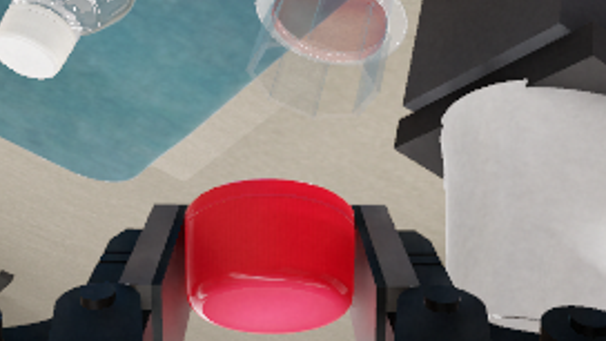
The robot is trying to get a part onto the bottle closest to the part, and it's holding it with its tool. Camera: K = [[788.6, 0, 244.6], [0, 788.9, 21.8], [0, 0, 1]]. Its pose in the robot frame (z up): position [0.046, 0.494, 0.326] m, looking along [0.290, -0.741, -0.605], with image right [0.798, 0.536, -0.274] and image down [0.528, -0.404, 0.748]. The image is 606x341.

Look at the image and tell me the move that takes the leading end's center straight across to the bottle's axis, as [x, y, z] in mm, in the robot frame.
[-5.7, 11.9, 0.0]
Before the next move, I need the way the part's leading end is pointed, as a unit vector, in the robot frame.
[-0.21, -0.14, -0.97]
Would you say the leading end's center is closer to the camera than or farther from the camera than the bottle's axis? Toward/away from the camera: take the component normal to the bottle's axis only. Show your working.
Leading end at (269, 216), bottle at (311, 81)
Gap along the axis ≈ 23.5 mm
Pushed straight on, it lands at (298, 115)
Its miss has a component of 35.9 px farther from the camera
Scale that way ≈ 2.73 px/mm
Offset = 35.9 / 2.73 = 13.2 mm
So: Farther
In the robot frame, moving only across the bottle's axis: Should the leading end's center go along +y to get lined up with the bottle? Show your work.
Move right ≈ 0.7 mm, along [0.88, 0.48, 0.00]
Move farther from the camera ≈ -13.1 mm, along [0.48, -0.88, 0.00]
y: 0.7 × 0.48 + -13.1 × -0.88 = 11.9 mm
So: Yes
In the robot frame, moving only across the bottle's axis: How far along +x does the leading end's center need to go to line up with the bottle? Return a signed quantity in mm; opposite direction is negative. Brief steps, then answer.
Move right ≈ 0.7 mm, along [0.88, 0.48, 0.00]
Move farther from the camera ≈ -13.1 mm, along [0.48, -0.88, 0.00]
x: 0.7 × 0.88 + -13.1 × 0.48 = -5.7 mm
So: -5.7
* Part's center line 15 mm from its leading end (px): (269, 295)
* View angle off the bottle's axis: 55°
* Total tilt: 15°
